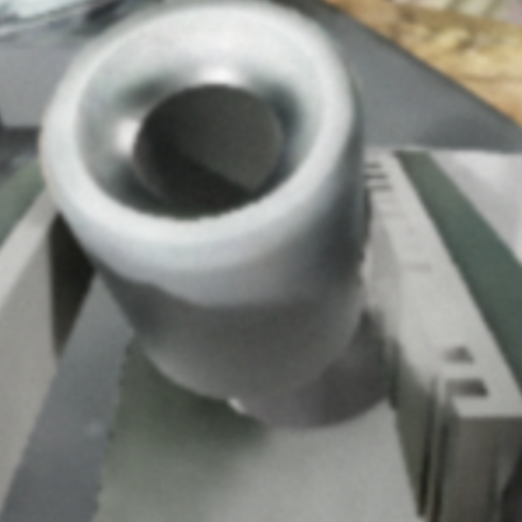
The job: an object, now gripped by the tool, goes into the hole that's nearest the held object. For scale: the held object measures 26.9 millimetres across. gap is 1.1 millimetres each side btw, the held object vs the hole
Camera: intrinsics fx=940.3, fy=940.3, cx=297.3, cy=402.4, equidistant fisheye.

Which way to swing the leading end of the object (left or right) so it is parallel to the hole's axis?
right

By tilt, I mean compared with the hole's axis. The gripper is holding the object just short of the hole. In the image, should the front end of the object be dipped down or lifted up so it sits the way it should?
up

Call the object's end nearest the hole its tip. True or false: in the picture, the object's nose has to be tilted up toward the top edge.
True

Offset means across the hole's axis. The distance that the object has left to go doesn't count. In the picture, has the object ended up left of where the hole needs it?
Yes
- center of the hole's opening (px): [308, 311]
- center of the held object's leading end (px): [245, 287]
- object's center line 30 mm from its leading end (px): [205, 140]
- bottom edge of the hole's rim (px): [309, 429]
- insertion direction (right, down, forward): [0.23, 0.24, 0.94]
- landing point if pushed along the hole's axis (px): [266, 313]
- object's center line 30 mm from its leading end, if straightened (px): [147, 162]
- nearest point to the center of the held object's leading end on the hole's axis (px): [291, 284]
